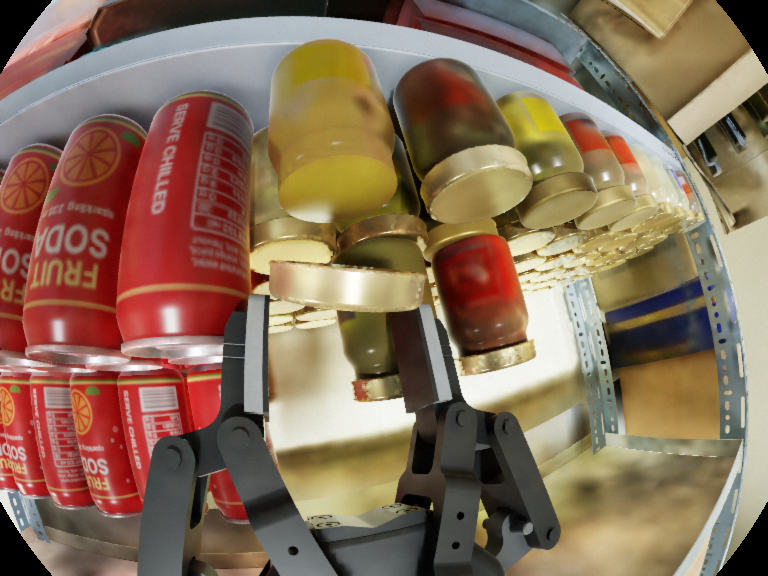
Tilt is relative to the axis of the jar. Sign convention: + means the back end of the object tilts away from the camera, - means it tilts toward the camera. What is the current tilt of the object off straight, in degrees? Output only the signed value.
+20
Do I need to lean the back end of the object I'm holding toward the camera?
Yes.
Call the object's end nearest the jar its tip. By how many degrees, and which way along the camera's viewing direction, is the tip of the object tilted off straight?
20° toward the camera
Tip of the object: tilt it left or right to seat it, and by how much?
Left by 14°
